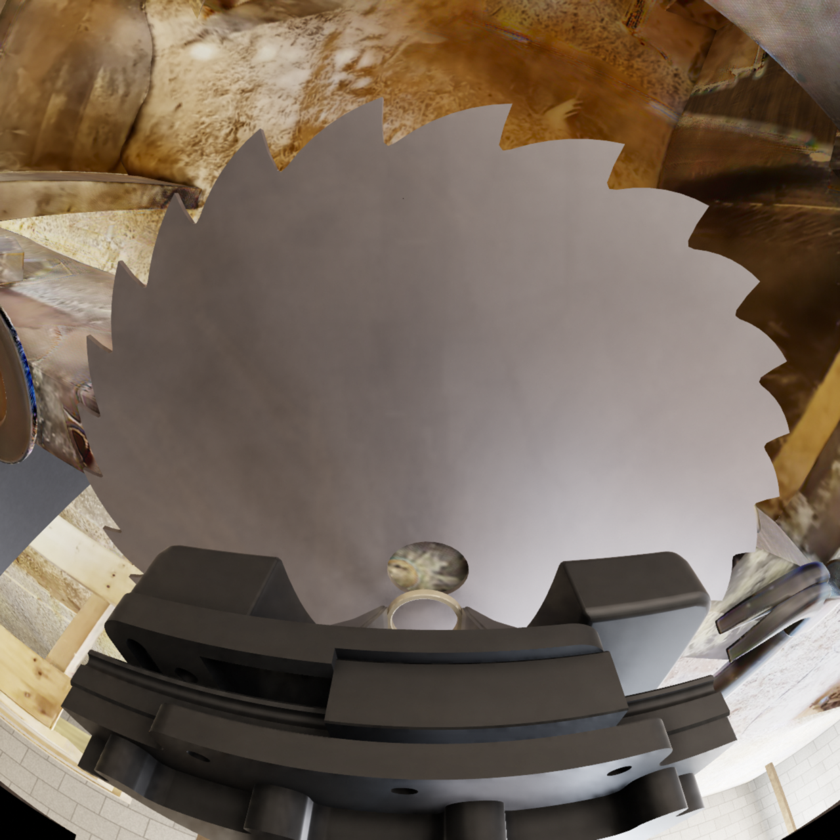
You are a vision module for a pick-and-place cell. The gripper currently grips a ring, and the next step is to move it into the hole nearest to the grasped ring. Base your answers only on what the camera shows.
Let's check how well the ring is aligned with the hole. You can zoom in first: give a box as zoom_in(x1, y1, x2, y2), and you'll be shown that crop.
zoom_in(330, 490, 540, 700)
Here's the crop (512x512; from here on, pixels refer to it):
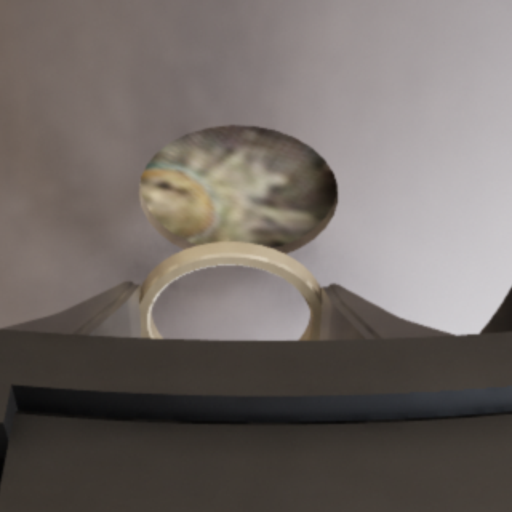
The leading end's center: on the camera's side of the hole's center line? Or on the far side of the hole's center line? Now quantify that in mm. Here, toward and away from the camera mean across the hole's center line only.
19.8 mm to the far side
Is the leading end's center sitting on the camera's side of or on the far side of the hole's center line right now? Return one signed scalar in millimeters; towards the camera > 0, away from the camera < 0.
-19.8
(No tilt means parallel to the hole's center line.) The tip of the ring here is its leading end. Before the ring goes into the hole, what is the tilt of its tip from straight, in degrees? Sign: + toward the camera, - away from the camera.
-9.3°
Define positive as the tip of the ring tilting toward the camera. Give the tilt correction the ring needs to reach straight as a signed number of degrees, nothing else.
9.3
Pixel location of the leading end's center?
(230, 311)
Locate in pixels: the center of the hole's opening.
(238, 198)
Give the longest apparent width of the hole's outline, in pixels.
199
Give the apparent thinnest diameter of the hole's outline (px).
136
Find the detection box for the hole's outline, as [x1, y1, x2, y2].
[139, 125, 338, 261]
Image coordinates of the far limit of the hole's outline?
(236, 262)
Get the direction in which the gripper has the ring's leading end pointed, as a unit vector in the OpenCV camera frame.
[0.02, -0.27, 0.96]
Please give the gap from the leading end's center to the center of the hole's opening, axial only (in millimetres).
7.1
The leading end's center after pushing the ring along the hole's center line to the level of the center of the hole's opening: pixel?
(232, 279)
